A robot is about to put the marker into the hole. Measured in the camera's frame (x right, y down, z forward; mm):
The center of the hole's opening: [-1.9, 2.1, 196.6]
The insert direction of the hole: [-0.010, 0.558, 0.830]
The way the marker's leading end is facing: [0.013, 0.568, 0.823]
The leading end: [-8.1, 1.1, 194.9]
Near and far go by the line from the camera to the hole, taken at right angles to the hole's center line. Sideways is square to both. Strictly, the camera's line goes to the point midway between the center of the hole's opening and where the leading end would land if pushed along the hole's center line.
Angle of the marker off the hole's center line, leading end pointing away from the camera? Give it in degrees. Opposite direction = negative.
-1
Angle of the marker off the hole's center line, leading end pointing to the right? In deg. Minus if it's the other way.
1
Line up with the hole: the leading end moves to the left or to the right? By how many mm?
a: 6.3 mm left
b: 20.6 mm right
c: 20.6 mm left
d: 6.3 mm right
d
